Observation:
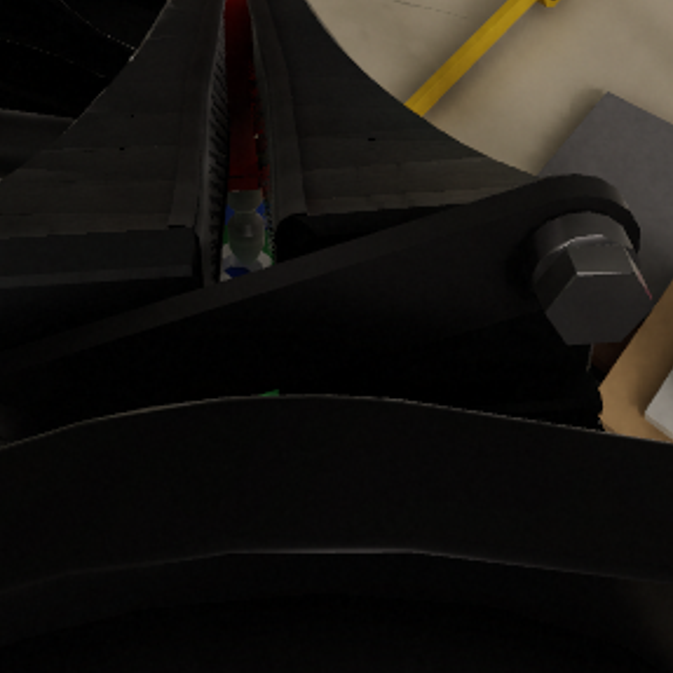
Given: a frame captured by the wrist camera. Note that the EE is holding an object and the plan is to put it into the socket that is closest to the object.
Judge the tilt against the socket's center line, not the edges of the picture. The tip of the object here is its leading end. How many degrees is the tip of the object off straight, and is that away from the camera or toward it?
4.1°, away from the camera

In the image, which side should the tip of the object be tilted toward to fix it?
Left
